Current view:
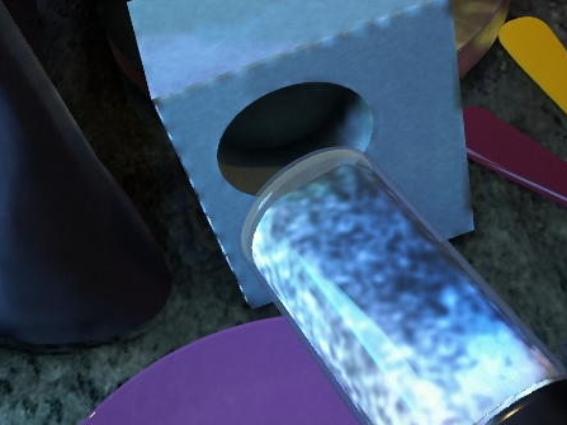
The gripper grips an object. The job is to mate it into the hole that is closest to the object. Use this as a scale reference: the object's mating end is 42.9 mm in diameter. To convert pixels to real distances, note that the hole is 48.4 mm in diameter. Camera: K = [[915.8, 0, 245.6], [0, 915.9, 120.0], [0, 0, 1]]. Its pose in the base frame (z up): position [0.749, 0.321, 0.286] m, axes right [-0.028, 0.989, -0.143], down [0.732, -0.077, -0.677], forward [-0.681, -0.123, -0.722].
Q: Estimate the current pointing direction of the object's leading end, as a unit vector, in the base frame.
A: [-0.86, -0.52, 0.01]
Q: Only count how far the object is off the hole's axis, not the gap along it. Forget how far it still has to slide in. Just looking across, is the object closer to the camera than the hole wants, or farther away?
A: closer
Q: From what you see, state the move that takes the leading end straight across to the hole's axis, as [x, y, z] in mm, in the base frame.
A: [-1.6, 5.5, -11.7]
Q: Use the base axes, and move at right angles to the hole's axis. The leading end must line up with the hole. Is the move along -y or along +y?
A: +y
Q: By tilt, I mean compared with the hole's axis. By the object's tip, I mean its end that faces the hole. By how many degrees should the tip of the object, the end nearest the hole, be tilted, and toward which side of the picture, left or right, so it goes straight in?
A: 15.1° to the right
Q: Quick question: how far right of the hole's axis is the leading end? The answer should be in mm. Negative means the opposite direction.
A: -4.1
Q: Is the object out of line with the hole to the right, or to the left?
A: left
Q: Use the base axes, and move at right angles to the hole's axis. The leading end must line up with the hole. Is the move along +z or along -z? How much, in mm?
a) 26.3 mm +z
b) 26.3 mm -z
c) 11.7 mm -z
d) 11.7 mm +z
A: c
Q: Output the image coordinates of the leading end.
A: (304, 205)
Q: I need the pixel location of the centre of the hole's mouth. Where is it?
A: (296, 143)
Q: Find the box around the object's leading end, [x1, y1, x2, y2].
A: [236, 143, 369, 262]
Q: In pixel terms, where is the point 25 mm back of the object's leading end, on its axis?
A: (358, 271)
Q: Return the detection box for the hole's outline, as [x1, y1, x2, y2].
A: [217, 81, 372, 198]
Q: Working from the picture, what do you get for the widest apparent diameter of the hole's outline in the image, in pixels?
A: 162
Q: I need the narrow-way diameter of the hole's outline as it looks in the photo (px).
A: 107
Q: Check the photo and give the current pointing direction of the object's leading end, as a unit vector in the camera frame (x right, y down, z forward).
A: [-0.49, -0.59, 0.64]
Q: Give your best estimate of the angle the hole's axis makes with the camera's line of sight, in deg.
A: 48.9
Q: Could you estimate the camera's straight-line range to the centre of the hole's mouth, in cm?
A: 27.4 cm
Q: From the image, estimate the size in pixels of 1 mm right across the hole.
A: 3.3
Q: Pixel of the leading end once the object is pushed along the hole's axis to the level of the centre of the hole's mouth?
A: (272, 122)
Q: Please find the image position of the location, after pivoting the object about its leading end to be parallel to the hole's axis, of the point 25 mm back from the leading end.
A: (333, 281)
